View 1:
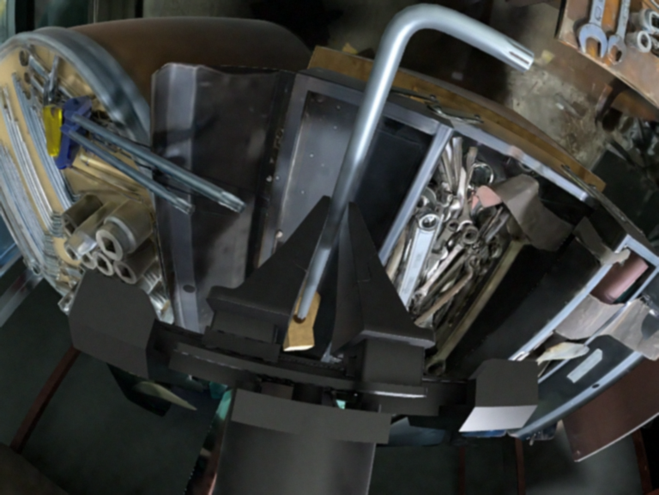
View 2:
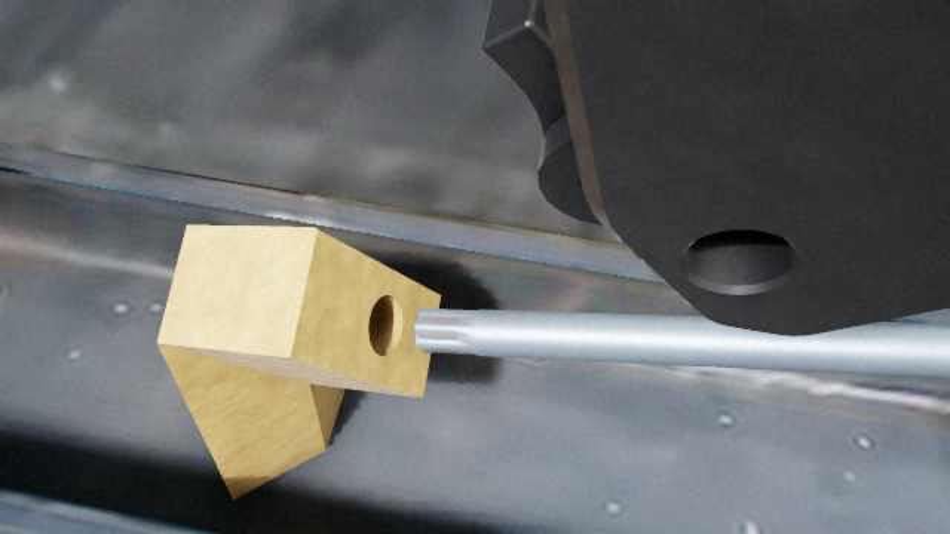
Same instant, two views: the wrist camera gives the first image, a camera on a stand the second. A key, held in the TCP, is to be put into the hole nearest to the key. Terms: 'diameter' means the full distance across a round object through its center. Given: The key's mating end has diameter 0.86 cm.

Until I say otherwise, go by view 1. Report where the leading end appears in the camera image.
(301, 314)
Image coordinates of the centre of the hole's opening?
(299, 317)
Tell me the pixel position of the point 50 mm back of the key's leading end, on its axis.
(310, 287)
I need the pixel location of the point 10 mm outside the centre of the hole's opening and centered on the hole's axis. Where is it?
(301, 314)
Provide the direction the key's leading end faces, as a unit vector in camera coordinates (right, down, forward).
[-0.21, 0.58, 0.79]
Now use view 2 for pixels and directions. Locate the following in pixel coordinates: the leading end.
(419, 330)
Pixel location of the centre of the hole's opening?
(386, 325)
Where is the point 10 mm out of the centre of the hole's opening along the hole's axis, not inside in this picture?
(431, 329)
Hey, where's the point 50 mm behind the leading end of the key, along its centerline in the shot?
(694, 342)
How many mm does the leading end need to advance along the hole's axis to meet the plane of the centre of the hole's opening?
7.2 mm
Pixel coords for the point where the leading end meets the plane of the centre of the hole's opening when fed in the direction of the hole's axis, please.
(387, 327)
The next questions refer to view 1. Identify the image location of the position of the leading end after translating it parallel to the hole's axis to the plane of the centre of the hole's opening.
(299, 316)
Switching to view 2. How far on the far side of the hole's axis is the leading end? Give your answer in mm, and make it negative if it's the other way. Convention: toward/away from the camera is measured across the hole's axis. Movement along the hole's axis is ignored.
0.5
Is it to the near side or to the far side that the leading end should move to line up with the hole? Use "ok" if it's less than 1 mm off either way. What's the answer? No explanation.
ok
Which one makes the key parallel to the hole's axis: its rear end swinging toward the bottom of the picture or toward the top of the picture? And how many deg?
down, 2.2°
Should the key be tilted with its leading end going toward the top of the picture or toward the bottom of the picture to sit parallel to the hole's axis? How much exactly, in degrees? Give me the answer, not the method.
up, 2.2°
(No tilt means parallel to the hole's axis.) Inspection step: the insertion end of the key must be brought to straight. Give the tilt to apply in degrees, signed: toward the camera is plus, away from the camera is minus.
-11.8°
